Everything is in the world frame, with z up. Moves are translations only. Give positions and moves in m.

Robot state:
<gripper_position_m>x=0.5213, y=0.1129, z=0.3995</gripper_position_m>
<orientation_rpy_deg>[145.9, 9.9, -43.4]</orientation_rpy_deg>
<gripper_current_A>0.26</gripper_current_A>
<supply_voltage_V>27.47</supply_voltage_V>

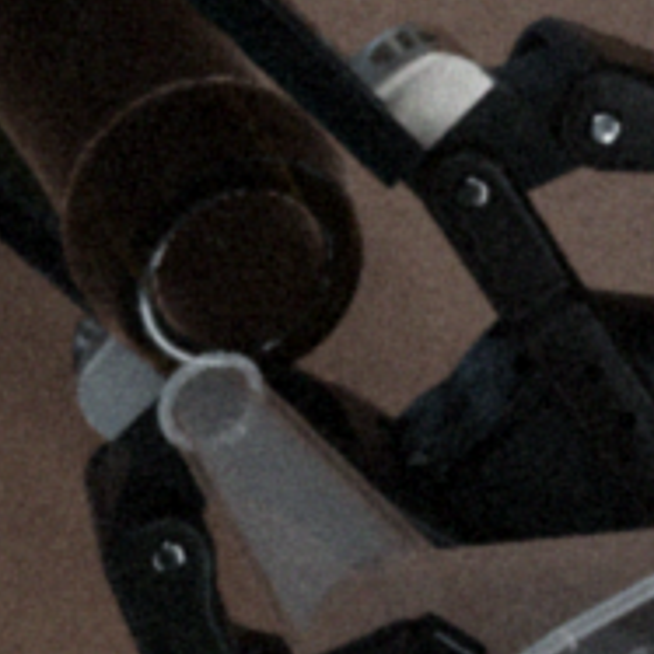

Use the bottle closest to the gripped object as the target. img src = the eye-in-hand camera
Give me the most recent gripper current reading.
0.26 A

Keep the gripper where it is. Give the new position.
x=0.5213, y=0.1129, z=0.3995
